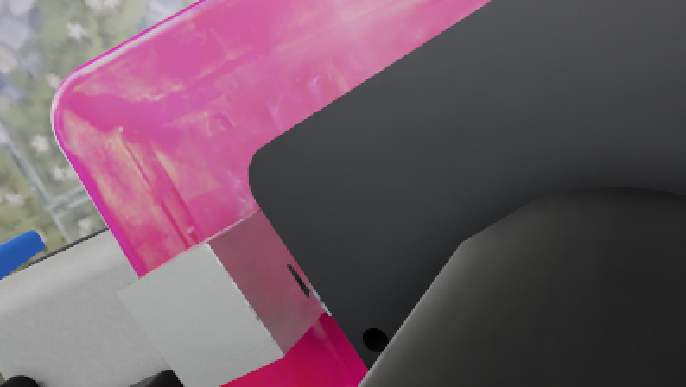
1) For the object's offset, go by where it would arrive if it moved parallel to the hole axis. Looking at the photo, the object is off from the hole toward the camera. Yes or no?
Yes
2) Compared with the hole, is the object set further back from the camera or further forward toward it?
Further forward
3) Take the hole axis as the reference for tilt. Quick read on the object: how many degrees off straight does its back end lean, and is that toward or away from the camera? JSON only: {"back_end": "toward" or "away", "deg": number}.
{"back_end": "toward", "deg": 10}
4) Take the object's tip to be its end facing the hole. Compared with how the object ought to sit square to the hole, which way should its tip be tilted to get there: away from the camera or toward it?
Toward it
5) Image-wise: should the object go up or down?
Up
